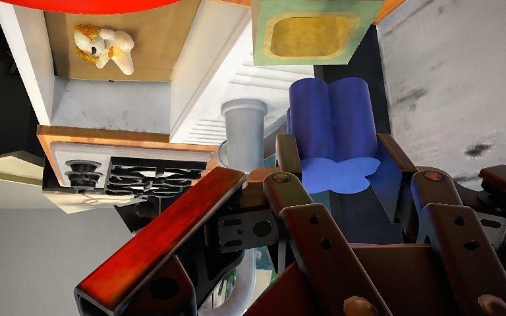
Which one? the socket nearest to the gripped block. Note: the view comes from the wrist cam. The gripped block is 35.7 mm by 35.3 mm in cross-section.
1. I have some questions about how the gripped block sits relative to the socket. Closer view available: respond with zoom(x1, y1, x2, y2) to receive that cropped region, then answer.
zoom(216, 0, 506, 290)
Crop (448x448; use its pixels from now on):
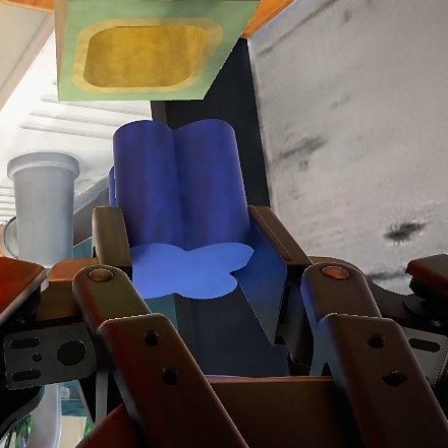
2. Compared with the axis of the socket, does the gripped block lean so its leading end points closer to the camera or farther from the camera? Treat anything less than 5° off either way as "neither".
Farther
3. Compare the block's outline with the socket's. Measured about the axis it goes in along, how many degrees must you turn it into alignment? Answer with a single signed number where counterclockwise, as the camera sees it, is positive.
-3 degrees
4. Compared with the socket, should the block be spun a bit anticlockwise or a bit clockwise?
clockwise
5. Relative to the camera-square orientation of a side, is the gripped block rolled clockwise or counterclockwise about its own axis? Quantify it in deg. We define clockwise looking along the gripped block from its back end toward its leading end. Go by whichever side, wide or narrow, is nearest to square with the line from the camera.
Clockwise, 12°
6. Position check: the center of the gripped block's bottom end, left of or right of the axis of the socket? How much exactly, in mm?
Right, 5.3 mm
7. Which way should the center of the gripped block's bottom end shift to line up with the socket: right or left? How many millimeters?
Left, 5.3 mm
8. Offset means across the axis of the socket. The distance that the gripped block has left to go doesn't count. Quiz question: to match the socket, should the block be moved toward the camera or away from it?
Away from it
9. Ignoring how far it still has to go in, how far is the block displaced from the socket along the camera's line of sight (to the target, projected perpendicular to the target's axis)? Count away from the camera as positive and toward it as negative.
-1.9 mm
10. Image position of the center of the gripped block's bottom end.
[168, 157]
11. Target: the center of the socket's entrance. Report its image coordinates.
[143, 59]
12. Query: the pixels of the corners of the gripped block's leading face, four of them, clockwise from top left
[114, 119], [241, 118], [213, 189], [106, 189]
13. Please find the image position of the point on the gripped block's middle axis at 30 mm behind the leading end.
[177, 243]
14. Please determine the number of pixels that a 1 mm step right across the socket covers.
3.1
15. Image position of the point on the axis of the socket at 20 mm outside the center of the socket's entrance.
[147, 116]
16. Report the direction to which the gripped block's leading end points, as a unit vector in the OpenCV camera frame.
[0.00, -0.88, 0.48]
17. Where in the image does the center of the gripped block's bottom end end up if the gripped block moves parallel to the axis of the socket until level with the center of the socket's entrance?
[159, 54]
